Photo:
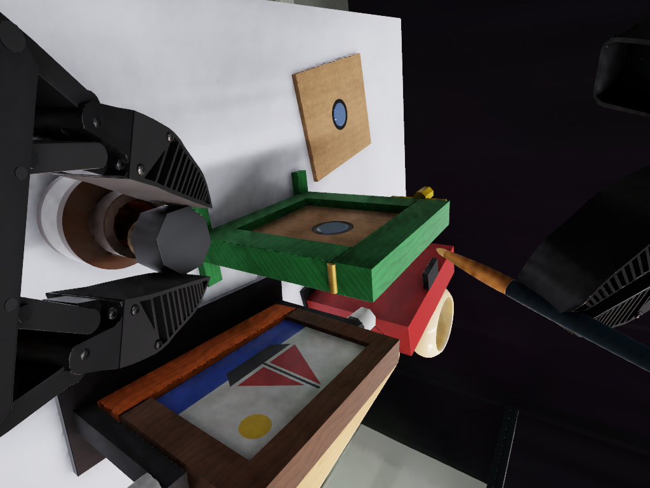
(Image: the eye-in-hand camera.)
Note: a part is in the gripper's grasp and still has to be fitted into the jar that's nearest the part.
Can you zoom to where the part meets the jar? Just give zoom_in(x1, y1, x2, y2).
zoom_in(80, 150, 230, 300)
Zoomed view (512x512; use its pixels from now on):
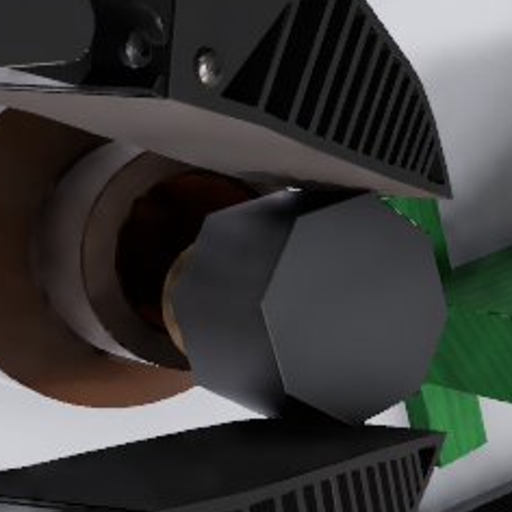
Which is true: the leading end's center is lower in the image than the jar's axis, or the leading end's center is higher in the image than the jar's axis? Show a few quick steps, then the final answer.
Leading end at (222, 301), jar at (202, 255)
Gap along the axis ≈ 2.8 mm
Pushed straight in, it lands at (211, 299)
Its miss has a component of 40.7 px down in the image
Scale that way ≈ 6.83 px/mm
Offset = 40.7 / 6.83 = 6.0 mm
Final answer: lower
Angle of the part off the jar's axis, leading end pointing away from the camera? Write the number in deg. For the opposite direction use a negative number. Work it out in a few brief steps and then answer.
If it were straight, the part would be seen about 32° from end-on
It's seen about 36° from end-on
Its back end leans 36 - 32 = 4° away from the camera, so its leading end points toward the camera
Final answer: -4
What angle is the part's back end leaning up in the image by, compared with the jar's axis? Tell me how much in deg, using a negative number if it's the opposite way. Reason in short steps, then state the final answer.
Leading end at (222, 301)
20 mm back along its center line: (317, 306)
If it were straight, that would be at (304, 319)
The difference has a component of 14.7 px up in the image
At about 7.24 px/mm, that's 14.7 / 7.24 = 2.0 mm
Its back end leans asin(2.0 / 20) = 6° that way, so its leading end points down in the image
Final answer: +6
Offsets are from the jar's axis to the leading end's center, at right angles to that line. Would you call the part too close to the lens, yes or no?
No
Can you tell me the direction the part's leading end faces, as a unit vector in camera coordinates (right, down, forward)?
[-0.88, -0.04, 0.46]
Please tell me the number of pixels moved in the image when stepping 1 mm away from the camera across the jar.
6.6
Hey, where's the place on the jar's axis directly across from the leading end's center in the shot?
(213, 257)
